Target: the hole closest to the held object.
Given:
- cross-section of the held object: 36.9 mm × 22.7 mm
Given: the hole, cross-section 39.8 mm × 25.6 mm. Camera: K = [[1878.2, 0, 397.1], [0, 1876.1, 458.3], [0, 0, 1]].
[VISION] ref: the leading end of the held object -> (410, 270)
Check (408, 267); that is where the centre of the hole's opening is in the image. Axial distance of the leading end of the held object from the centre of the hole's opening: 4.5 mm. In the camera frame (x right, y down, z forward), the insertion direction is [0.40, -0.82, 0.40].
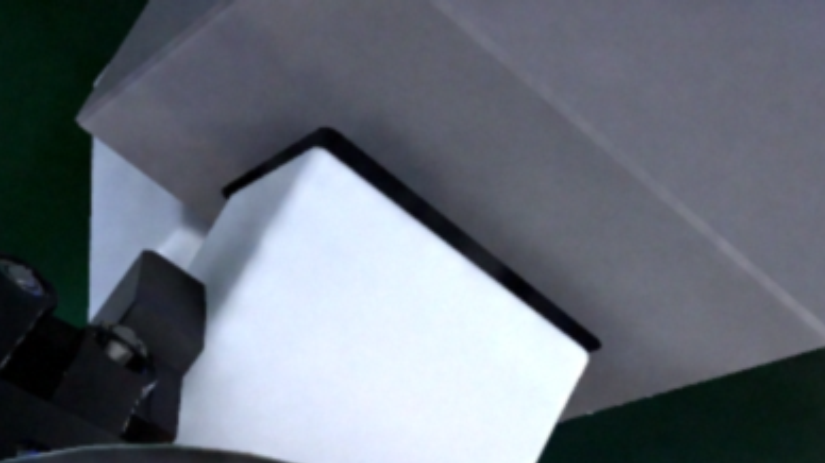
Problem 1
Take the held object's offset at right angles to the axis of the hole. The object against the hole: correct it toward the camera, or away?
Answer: away
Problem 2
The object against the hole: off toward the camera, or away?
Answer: toward the camera
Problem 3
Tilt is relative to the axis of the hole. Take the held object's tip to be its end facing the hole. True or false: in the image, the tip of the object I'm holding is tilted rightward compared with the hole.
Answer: True
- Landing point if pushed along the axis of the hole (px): (427, 237)
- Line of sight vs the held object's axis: 65.8 deg
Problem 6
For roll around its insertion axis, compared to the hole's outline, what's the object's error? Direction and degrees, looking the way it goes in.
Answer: Counterclockwise 1.7°
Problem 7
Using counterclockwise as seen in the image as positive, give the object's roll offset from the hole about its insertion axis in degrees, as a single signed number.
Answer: 1.7
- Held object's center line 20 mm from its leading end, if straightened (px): (331, 424)
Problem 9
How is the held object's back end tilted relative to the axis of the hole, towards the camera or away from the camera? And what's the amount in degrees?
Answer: Away, 4.6 deg
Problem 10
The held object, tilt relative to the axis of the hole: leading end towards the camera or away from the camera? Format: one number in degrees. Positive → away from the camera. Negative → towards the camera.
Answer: -4.6
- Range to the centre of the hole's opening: 20.9 cm
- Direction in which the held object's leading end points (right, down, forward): [0.45, -0.83, 0.33]
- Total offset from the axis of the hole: 0.0078 m
